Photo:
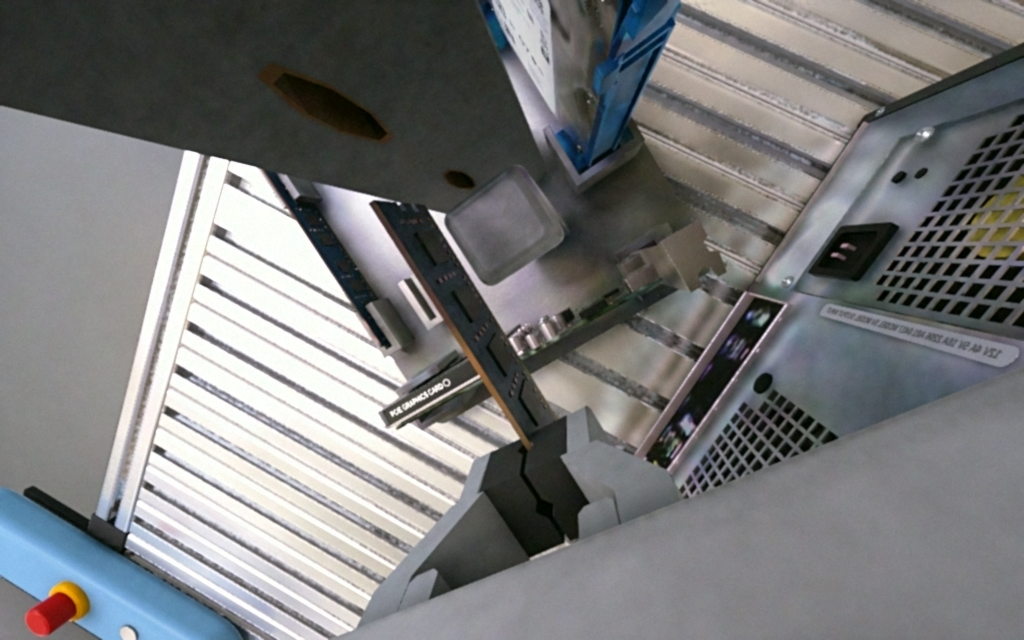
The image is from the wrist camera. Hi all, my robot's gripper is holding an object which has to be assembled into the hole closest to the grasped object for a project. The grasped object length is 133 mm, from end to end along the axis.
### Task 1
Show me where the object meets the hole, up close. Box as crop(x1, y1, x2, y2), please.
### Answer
crop(160, 50, 720, 610)
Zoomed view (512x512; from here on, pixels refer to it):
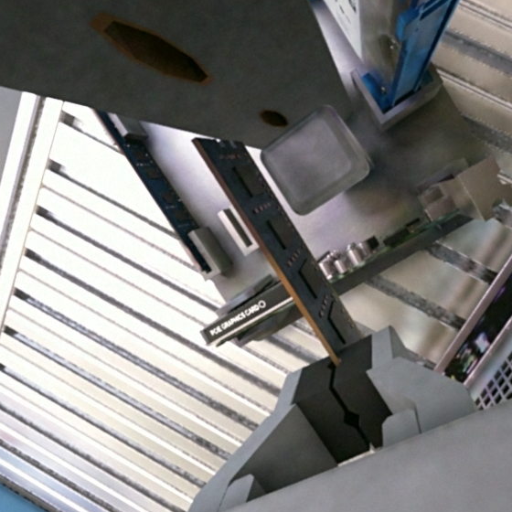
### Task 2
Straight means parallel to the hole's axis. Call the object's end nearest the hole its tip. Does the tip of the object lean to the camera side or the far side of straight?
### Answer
It leans to the camera side, by 5°.
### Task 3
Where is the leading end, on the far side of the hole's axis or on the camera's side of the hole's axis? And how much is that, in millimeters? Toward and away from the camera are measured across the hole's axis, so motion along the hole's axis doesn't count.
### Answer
Far side, 14.2 mm
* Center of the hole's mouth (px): (166,58)
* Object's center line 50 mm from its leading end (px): (322,303)
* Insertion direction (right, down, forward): [-0.53, -0.84, -0.07]
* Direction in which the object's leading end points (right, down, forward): [-0.52, -0.84, -0.15]
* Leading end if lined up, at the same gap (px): (207,123)
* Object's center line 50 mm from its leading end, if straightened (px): (326,305)
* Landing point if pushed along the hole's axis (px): (185,86)
